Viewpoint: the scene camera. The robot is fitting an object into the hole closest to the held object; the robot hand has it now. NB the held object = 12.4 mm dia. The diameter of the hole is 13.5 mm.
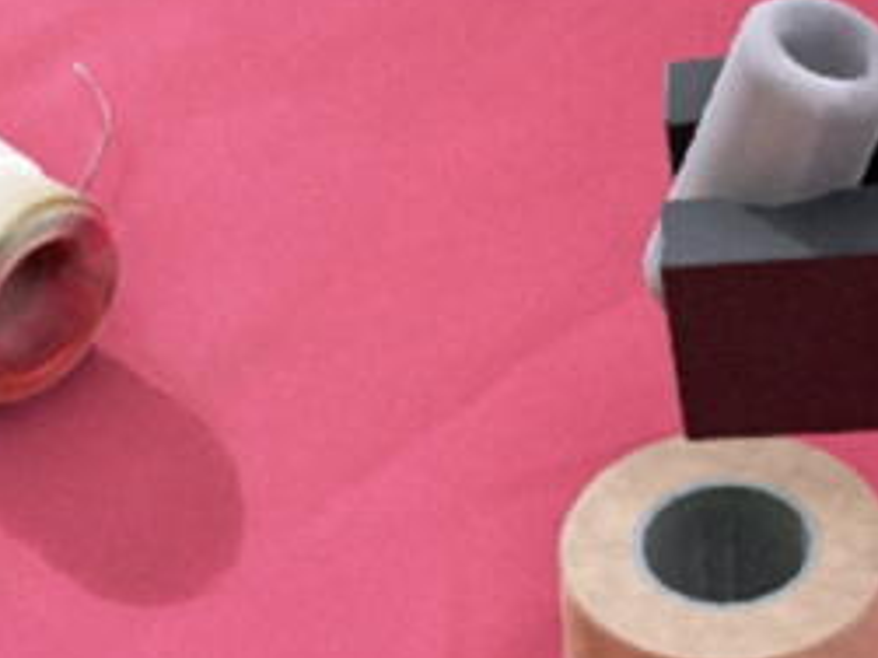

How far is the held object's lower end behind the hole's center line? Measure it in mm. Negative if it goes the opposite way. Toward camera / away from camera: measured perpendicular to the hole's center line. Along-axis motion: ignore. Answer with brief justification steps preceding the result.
Lower end at [718, 292], hole at [726, 543]
Gap along the axis ≈ 24.4 mm
Pushed straight in, it lands at [724, 521]
Its miss has a component of 22.5 px away from the viewer
Scale that way ≈ 8.84 px/mm
Offset = 22.5 / 8.84 = 2.5 mm
=> +2.5
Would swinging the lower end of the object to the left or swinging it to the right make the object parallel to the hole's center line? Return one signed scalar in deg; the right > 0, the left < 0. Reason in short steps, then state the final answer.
Lower end at [718, 292]
20 mm back along its center line: [804, 95]
If it were straight, that would be at [713, 85]
The difference has a component of 91.4 px to the right
At about 13.79 px/mm, that's 91.4 / 13.79 = 6.6 mm
Its top leans asin(6.6 / 20) = 19° that way, so its lower end points to the left
=> +19
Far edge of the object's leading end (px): [717, 237]
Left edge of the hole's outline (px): [641, 546]
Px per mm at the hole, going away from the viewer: 8.9
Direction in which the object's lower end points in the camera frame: [-0.26, 0.63, 0.73]
